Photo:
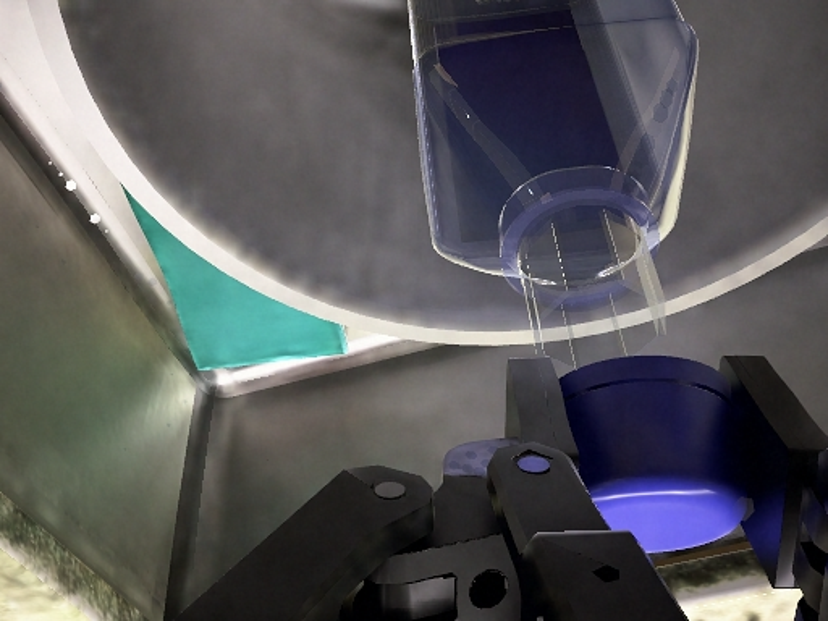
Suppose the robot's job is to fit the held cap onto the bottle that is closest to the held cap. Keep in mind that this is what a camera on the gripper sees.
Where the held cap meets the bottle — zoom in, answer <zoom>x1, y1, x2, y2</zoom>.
<zoom>368, 161, 828, 621</zoom>
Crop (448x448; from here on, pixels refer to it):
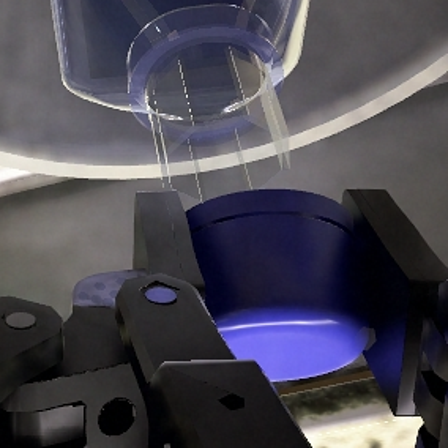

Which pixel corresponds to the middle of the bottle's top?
[225, 163]

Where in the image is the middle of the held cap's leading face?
[259, 233]

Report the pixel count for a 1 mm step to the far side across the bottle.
3.4

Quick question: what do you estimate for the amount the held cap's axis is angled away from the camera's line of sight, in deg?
64°

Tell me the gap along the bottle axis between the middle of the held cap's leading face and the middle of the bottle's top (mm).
19.0 mm

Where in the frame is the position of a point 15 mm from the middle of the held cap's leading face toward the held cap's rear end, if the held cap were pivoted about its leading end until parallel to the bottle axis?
[279, 304]

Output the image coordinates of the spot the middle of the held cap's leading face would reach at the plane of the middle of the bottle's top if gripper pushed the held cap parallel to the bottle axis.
[238, 154]

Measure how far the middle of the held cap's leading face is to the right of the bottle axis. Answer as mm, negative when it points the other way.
2.9

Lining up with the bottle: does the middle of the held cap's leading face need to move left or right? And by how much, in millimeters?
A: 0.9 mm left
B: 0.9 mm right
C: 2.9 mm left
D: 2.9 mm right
C

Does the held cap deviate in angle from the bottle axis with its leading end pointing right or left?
Right

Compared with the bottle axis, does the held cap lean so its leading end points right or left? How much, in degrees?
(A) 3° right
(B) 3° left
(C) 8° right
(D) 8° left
C

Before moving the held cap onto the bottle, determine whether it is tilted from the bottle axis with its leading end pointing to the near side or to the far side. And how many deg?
Near side, 10°

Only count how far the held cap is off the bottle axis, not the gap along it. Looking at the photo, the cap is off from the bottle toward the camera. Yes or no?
Yes
